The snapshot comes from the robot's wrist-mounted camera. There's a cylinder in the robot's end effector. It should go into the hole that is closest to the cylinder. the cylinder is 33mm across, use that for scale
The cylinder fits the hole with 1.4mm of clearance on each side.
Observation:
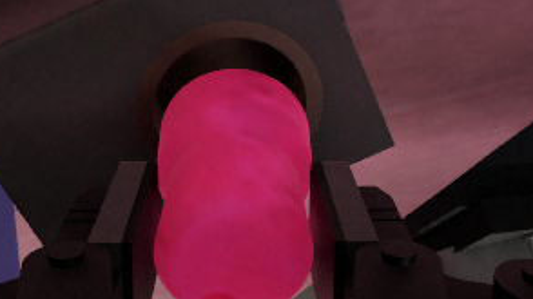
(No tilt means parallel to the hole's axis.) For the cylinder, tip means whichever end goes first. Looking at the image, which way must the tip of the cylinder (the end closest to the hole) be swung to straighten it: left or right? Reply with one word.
left
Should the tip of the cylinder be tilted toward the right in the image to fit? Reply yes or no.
no
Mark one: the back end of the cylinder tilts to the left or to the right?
left
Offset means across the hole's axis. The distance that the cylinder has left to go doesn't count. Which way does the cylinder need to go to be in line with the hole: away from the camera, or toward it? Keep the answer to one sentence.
It needs to go toward the camera.
